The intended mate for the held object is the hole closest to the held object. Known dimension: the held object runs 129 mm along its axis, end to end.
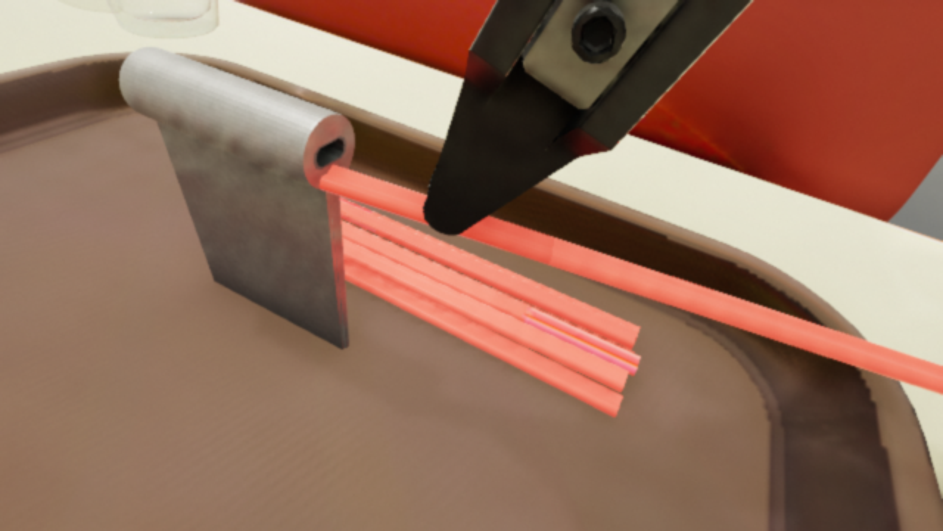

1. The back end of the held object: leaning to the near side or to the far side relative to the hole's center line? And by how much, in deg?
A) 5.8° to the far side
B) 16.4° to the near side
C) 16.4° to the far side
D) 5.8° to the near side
C

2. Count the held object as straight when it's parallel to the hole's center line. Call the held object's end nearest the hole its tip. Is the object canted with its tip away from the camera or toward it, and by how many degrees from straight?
Tip toward the camera, 16.4°
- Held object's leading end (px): (327, 176)
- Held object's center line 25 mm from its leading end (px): (457, 219)
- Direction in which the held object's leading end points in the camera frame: [-0.95, -0.31, 0.00]
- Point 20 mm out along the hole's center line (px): (423, 189)
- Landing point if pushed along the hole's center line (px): (320, 173)
